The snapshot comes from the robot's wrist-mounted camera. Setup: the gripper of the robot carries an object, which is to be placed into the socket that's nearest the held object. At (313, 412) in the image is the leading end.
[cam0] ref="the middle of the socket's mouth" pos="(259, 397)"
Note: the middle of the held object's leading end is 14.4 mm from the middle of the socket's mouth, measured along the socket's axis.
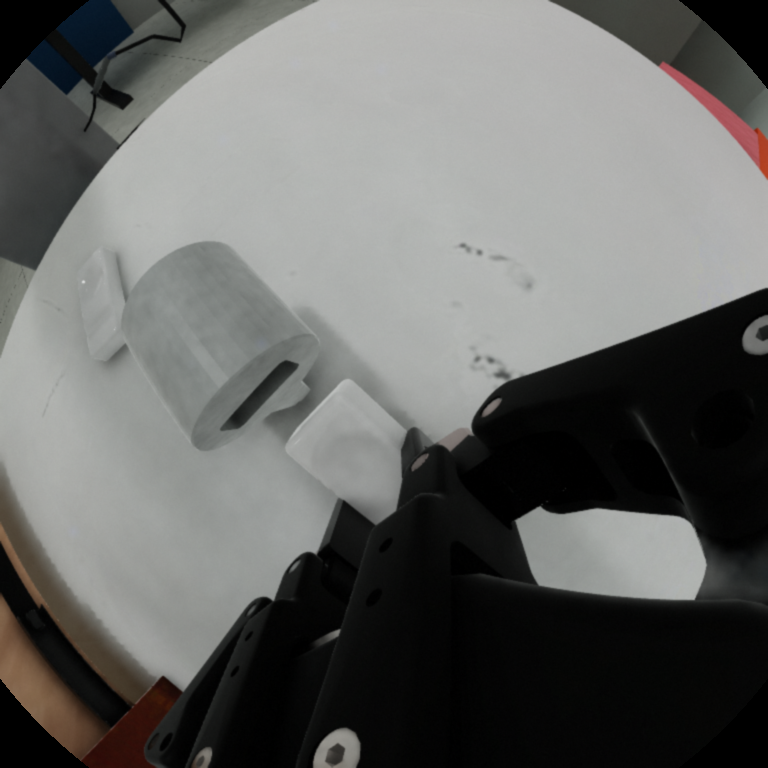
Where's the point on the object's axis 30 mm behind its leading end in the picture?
(380, 472)
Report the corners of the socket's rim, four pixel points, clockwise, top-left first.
(284, 358), (301, 364), (240, 428), (216, 432)
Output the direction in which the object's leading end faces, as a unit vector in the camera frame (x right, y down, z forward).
[-0.72, -0.68, -0.14]
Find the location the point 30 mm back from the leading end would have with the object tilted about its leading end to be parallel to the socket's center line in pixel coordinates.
(378, 480)
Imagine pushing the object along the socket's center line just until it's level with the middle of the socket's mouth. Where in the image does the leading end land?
(284, 379)
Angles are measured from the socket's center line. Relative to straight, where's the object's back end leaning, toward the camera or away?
It's leaning away from the camera.
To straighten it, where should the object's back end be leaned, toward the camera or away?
It should be leaned toward the camera.
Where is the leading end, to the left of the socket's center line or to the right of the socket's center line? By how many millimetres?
right, 9.6 mm
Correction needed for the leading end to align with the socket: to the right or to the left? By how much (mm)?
left, 9.6 mm
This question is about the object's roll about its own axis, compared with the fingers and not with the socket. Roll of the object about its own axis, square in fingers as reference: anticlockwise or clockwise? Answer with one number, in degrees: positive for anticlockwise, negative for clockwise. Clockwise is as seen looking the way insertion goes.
12.0
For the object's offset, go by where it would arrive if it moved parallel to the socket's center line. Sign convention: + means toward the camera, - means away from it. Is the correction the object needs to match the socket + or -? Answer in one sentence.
The correction is +.
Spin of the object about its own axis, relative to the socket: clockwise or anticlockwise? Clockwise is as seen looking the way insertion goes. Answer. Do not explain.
anticlockwise
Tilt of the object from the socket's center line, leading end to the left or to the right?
left
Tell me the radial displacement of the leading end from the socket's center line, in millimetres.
10.5 mm
